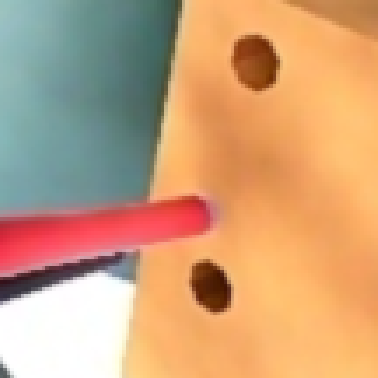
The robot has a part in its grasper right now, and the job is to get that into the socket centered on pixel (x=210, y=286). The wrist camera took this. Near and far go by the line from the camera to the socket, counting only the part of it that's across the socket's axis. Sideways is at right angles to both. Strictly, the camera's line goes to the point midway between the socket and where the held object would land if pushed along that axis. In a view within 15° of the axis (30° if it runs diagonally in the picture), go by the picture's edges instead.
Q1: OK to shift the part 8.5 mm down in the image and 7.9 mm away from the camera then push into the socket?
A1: No. Swing the part's back end 7° down in the image and 4° away from the camera, pivoting on its leading end. Then make that move, and guide it straight in.
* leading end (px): (212, 211)
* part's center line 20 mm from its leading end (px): (100, 237)
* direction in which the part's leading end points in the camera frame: [0.75, -0.01, 0.67]
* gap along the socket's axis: 1.6 mm
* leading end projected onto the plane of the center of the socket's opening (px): (219, 208)
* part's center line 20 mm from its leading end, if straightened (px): (100, 260)
